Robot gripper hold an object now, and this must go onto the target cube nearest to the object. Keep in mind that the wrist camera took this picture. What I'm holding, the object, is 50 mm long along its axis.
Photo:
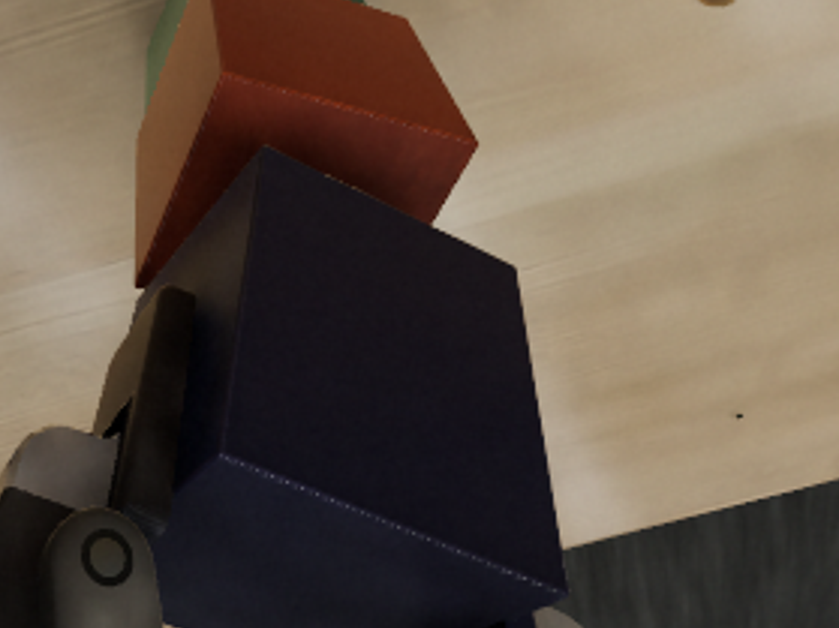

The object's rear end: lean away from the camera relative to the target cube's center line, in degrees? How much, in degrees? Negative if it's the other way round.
6
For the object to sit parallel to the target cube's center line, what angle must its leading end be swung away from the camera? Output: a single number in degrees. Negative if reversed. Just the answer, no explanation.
6
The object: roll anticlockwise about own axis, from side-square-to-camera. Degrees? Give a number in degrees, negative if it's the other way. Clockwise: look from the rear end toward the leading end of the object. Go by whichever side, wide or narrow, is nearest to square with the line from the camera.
-29
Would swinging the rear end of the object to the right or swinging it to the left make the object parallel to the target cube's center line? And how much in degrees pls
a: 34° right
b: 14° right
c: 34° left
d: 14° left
b
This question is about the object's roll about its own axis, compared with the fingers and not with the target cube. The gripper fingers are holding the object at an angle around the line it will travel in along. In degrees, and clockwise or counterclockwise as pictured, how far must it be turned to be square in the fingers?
2 degrees, counterclockwise
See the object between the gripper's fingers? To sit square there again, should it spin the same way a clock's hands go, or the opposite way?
It should spin the opposite way to a clock's hands, by 2°.
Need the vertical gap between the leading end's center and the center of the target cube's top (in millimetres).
9
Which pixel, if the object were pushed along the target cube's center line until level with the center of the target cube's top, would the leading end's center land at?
(306, 246)
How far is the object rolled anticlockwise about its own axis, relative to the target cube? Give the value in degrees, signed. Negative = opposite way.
-8
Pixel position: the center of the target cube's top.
(302, 218)
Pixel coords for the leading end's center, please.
(315, 282)
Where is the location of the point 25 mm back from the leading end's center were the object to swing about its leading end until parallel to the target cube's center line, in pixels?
(343, 400)
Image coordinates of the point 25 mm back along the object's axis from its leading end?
(305, 414)
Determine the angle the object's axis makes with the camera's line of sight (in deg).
53
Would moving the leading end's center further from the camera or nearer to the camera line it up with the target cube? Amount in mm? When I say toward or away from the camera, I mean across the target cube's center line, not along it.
7 mm nearer
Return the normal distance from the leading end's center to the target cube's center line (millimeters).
7
